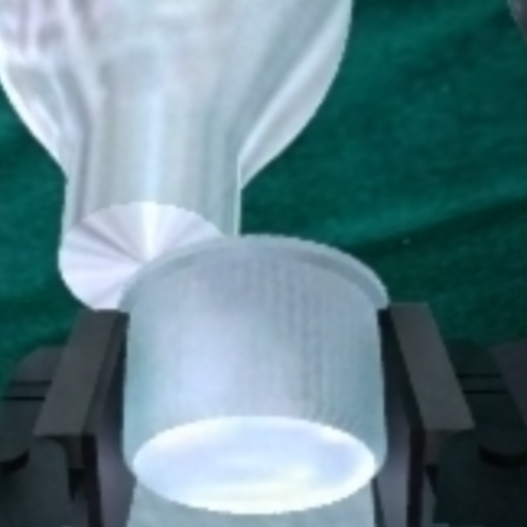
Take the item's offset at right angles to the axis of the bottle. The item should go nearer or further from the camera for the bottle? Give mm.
Further, 11.8 mm.

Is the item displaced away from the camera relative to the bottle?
No

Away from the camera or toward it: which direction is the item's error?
Toward the camera.

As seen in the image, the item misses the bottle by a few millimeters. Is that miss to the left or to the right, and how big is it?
To the right, 14.5 mm

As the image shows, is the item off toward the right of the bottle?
Yes

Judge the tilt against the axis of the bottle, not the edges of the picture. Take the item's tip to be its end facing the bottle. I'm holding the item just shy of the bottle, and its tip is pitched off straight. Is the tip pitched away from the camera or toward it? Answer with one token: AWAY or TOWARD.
TOWARD

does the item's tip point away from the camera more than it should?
no
